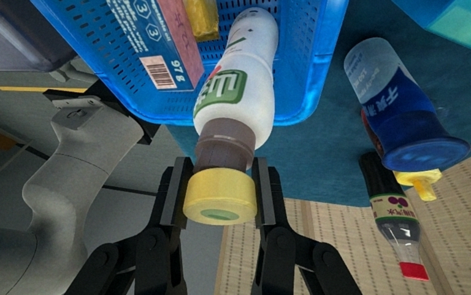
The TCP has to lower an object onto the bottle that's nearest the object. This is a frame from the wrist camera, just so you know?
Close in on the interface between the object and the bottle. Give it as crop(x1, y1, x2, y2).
crop(170, 120, 280, 230)
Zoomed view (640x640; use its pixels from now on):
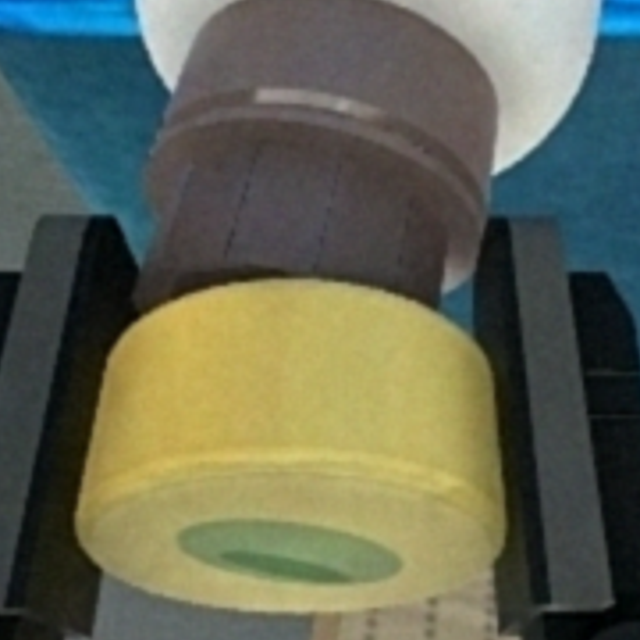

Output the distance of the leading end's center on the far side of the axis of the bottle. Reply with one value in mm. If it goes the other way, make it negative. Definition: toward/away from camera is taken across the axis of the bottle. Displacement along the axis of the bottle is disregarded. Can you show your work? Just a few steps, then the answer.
Leading end at [302, 379], bottle at [281, 338]
Gap along the axis ≈ 5.4 mm
Pushed straight on, it lands at [313, 332]
Its miss has a component of 12.7 px towards the camera
Scale that way ≈ 3.59 px/mm
Offset = 12.7 / 3.59 = 3.5 mm
Final answer: -3.5

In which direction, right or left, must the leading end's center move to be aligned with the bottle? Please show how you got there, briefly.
Leading end at [302, 379], bottle at [281, 338]
Gap along the axis ≈ 5.4 mm
Pushed straight on, it lands at [313, 332]
Its miss has a component of 29.0 px right
Scale that way ≈ 9.03 px/mm
Offset = 29.0 / 9.03 = 3.2 mm
Final answer: Left

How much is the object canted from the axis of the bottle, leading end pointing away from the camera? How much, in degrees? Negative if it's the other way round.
8

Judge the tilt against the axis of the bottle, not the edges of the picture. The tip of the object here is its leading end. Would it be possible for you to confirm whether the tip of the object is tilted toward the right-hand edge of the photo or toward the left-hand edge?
It is tilted toward the left-hand edge.

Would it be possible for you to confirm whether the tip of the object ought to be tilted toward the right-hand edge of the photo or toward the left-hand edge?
It ought to be tilted toward the right-hand edge.
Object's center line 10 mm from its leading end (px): [297, 471]
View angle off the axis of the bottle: 68 degrees
